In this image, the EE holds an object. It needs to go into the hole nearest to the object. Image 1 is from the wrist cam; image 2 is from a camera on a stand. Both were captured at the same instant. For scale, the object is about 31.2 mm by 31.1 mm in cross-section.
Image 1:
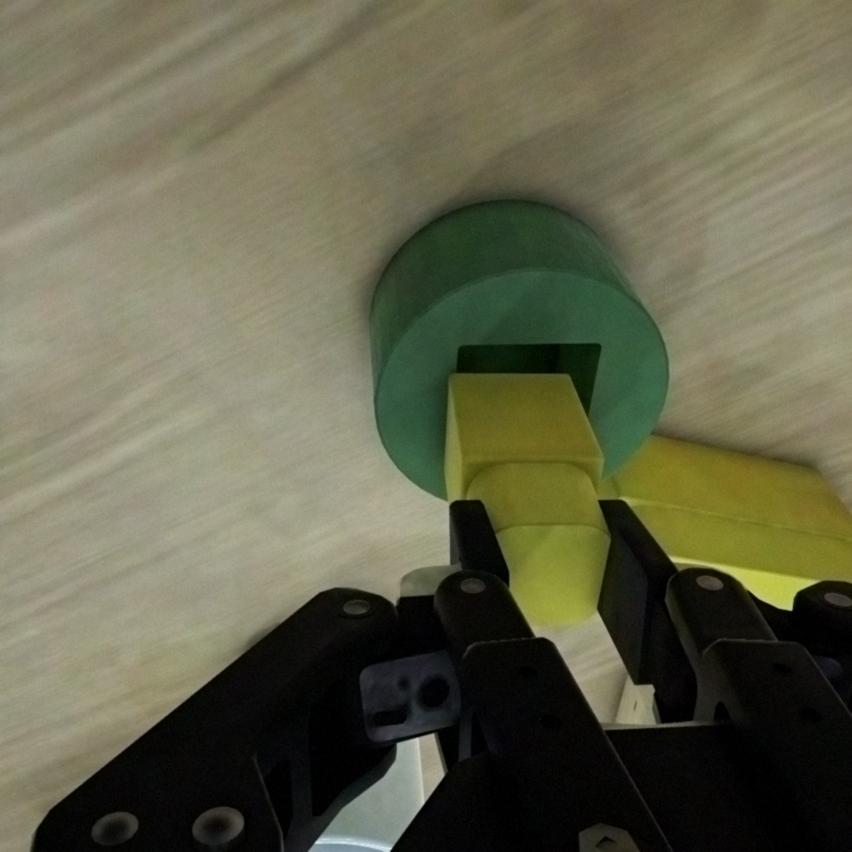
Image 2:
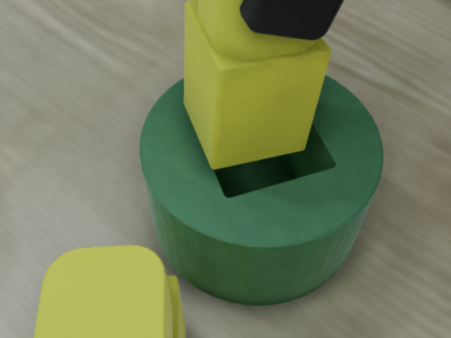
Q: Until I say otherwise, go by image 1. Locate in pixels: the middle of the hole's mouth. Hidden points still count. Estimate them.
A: (522, 403)
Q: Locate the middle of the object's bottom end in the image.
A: (504, 424)
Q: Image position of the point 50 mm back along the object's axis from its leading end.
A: (536, 549)
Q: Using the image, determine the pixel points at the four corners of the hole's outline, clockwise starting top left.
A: (458, 345), (602, 342), (580, 455), (450, 459)
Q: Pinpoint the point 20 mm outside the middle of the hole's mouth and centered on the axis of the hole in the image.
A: (538, 451)
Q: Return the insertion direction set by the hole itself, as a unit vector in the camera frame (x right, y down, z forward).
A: [-0.09, -0.60, 0.79]
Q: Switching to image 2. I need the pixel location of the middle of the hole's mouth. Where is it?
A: (260, 138)
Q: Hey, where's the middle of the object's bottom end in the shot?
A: (242, 125)
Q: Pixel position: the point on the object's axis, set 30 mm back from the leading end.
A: (252, 49)
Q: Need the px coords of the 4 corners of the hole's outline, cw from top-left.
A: (189, 112), (290, 87), (337, 166), (225, 198)
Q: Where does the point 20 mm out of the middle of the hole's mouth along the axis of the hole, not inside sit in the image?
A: (264, 94)
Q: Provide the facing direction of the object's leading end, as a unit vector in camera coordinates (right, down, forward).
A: [-0.07, 0.65, 0.76]
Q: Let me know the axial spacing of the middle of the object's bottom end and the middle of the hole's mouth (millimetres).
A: 2.8 mm
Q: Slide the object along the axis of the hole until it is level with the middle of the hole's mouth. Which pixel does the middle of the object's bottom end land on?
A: (242, 131)
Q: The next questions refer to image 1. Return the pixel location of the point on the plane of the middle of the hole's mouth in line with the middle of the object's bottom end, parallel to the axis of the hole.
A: (503, 418)
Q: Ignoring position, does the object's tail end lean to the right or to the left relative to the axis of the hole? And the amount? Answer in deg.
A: Left, 1°
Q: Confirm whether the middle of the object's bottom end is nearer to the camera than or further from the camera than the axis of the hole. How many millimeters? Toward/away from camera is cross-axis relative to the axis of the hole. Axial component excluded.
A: Further, 2.8 mm
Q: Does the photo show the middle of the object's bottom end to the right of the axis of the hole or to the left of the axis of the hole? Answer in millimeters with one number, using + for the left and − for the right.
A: +6.1
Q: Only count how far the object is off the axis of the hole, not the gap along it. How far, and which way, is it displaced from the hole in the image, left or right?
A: 6.1 mm left
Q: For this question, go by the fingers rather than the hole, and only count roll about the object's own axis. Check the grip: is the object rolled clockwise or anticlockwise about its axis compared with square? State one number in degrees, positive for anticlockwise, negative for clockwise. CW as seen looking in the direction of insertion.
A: 0
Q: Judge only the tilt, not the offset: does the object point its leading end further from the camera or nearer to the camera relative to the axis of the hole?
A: Further
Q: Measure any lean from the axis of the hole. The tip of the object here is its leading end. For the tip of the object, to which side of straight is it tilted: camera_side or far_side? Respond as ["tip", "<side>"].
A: ["tip", "far_side"]
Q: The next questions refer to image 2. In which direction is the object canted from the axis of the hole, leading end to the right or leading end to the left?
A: Left
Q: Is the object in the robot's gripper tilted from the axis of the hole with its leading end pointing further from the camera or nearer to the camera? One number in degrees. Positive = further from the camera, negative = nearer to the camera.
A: -4
